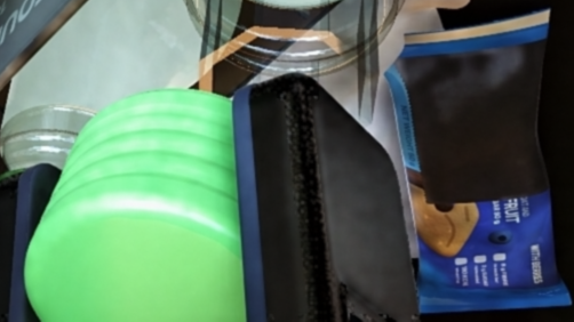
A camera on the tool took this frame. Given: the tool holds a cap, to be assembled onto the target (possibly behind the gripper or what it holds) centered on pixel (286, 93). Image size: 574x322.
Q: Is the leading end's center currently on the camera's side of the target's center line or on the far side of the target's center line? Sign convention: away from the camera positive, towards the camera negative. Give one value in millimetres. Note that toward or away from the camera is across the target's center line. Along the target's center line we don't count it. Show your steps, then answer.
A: Leading end at [191, 185], target at [286, 93]
Gap along the axis ≈ 12.8 mm
Pushed straight on, it lands at [203, 95]
Its miss has a component of 10.9 px away from the camera
Scale that way ≈ 6.3 px/mm
Offset = 10.9 / 6.3 = 1.7 mm
=> 1.7
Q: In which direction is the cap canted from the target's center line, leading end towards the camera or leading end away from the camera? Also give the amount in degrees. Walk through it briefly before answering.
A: If it were straight, the cap would be seen about 51° from end-on
It's seen about 42° from end-on
Its back end leans 51 - 42 = 9° towards the camera, so its leading end points away from the camera
=> away, 9°
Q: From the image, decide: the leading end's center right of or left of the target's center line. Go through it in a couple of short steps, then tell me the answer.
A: Leading end at [191, 185], target at [286, 93]
Gap along the axis ≈ 12.8 mm
Pushed straight on, it lands at [203, 95]
Its miss has a component of 82.5 px left
Scale that way ≈ 9.15 px/mm
Offset = 82.5 / 9.15 = 9.0 mm
=> left
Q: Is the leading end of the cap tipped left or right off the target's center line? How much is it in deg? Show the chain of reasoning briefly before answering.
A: Leading end at [191, 185]
10 mm back along its center line: [171, 253]
If it were straight, that would be at [180, 266]
The difference has a component of 10.1 px left
At about 10.51 px/mm, that's 10.1 / 10.51 = 1.0 mm
Its back end leans asin(1.0 / 10) = 6° that way, so its leading end points right
=> right, 6°
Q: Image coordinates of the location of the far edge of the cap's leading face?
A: [183, 274]
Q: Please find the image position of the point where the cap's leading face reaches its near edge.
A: [200, 84]
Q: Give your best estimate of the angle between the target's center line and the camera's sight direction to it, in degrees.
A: 46°
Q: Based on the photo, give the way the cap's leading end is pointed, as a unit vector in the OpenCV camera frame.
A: [0.25, -0.50, 0.83]
